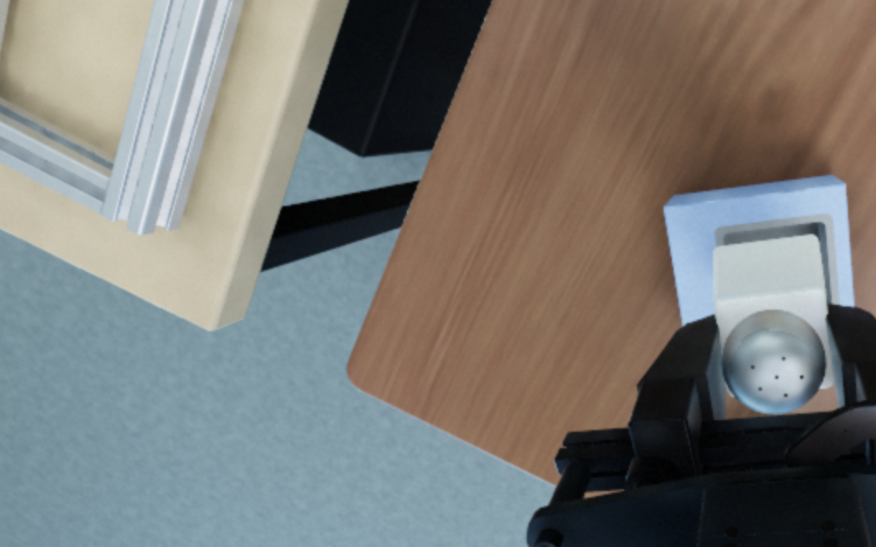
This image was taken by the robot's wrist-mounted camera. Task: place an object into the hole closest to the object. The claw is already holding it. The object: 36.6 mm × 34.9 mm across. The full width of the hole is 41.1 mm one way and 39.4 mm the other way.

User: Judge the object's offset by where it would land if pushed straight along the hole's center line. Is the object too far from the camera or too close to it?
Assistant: Too close to the camera, by 4.4 mm.

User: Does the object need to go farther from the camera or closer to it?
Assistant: Farther from the camera, by 4.4 mm.

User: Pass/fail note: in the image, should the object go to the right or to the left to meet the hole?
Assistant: To the right

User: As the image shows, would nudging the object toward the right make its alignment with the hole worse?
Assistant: No

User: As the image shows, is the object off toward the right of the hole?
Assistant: No
